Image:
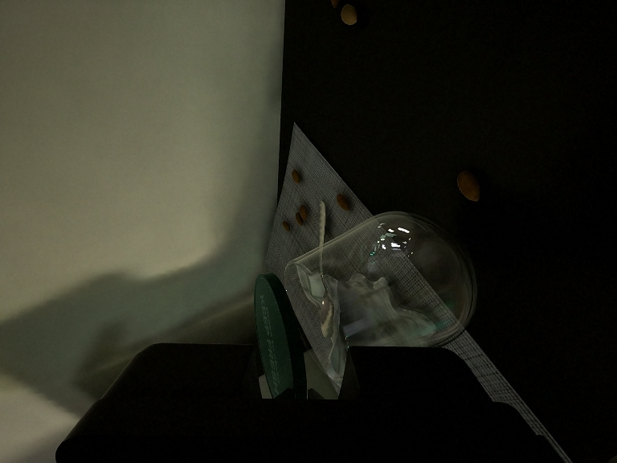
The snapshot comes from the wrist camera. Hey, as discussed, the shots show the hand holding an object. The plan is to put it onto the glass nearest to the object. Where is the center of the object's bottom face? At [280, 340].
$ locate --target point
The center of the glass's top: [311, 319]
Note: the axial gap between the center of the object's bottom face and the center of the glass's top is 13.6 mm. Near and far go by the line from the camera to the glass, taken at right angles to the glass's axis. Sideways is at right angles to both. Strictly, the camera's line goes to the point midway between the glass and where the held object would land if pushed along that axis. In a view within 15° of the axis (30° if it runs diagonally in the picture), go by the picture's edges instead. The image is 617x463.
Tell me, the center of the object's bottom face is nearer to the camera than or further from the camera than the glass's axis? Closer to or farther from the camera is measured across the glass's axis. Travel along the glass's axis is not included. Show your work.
Leading end at [280, 340], glass at [311, 319]
Gap along the axis ≈ 13.6 mm
Pushed straight on, it lands at [298, 330]
Its miss has a component of 16.2 px further from the camera
Scale that way ≈ 0.52 px/mm
Offset = 16.2 / 0.52 = 31.2 mm
So: Further
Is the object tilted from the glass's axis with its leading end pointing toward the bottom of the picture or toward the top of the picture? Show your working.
Leading end at [280, 340]
10 mm back along its center line: [264, 344]
If it were straight, that would be at [265, 347]
The difference has a component of 3.2 px toward the top of the picture
At about 1.68 px/mm, that's 3.2 / 1.68 = 1.9 mm
Its back end leans asin(1.9 / 10) = 11° that way, so its leading end points toward the bottom of the picture
So: Down
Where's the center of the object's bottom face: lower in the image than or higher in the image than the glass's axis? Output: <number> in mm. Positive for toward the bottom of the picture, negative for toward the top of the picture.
+2.5
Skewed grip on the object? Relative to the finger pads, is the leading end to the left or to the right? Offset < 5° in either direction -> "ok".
Right
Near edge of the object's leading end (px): [299, 331]
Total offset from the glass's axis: 31.5 mm
